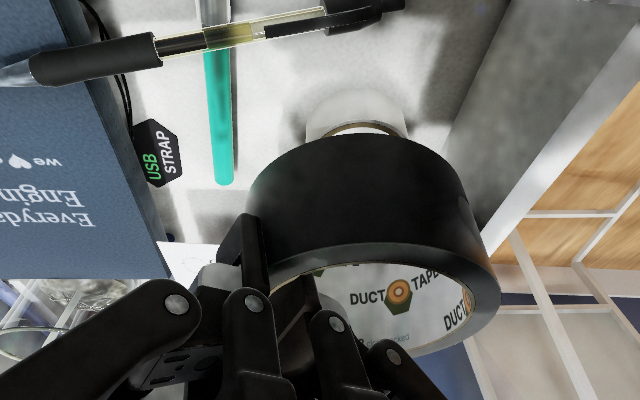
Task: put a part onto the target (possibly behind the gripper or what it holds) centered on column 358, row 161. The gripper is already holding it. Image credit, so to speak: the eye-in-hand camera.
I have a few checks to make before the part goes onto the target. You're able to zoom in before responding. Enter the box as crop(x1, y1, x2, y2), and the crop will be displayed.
crop(190, 30, 530, 370)
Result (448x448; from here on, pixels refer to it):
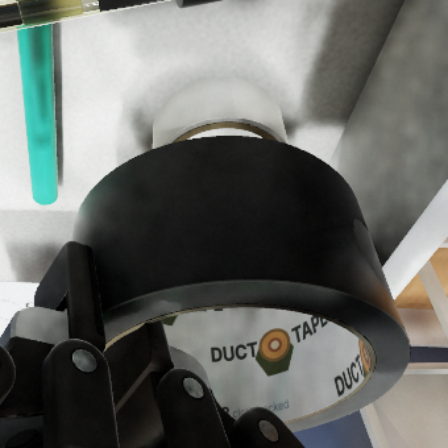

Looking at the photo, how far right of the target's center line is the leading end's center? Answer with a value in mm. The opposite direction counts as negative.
-4.8

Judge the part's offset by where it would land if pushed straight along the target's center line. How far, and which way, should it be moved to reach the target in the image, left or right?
4.8 mm right

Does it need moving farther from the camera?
No.

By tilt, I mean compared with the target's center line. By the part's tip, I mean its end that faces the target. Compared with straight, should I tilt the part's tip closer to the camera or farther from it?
Closer to the camera.
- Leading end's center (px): [214, 245]
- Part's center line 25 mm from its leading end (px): [220, 308]
